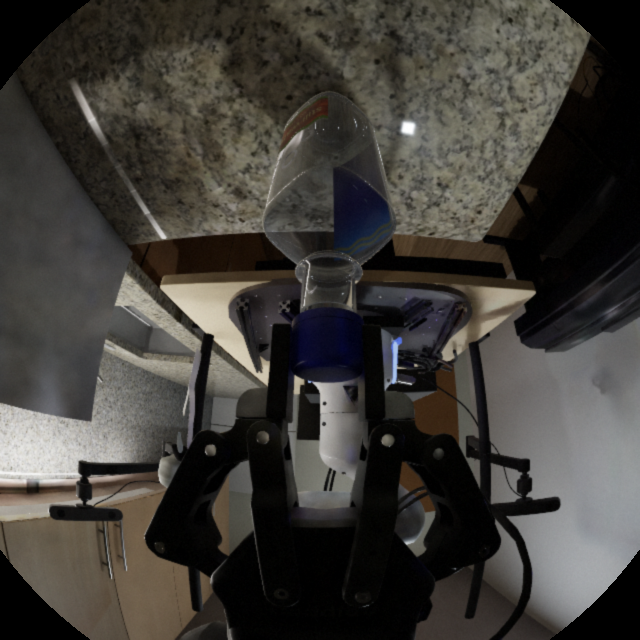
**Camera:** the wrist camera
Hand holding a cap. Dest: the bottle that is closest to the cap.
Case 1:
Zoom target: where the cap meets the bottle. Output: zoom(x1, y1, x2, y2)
zoom(260, 270, 400, 410)
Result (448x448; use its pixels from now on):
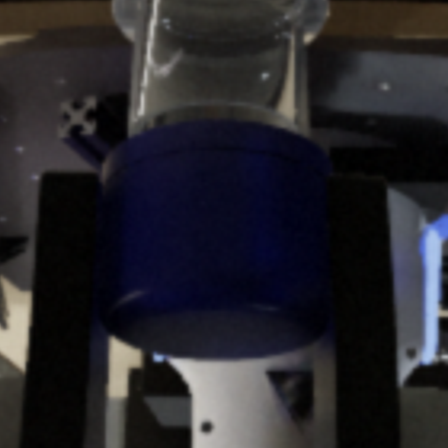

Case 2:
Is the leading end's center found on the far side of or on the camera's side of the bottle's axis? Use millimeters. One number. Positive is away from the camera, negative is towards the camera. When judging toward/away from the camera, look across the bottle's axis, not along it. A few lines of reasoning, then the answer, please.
Leading end at (218, 175), bottle at (218, 138)
Gap along the axis ≈ 6.8 mm
Pushed straight on, it lands at (218, 128)
Its miss has a component of 10.4 px towards the camera
Scale that way ≈ 3.06 px/mm
Offset = 10.4 / 3.06 = 3.4 mm
Answer: -3.4

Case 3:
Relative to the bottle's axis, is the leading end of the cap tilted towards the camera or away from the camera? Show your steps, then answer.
If it were straight, the cap would be seen about 68° from end-on
It's seen about 64° from end-on
Its rear end leans 68 - 64 = 4° towards the camera, so its leading end points away from the camera
Answer: Away

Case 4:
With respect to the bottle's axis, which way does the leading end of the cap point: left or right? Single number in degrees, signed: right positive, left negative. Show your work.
Leading end at (218, 175)
20 mm back along its center line: (217, 320)
If it were straight, that would be at (215, 323)
The difference has a component of 1.4 px right
At about 8.06 px/mm, that's 1.4 / 8.06 = 0.2 mm
Its rear end leans asin(0.2 / 20) = 1° that way, so its leading end points left
Answer: -1
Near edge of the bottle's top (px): (219, 96)
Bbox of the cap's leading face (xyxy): [102, 117, 333, 220]
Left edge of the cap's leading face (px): (103, 174)
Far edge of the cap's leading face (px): (217, 220)
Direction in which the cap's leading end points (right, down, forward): [0.02, -0.89, 0.46]
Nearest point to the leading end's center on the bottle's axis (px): (217, 184)
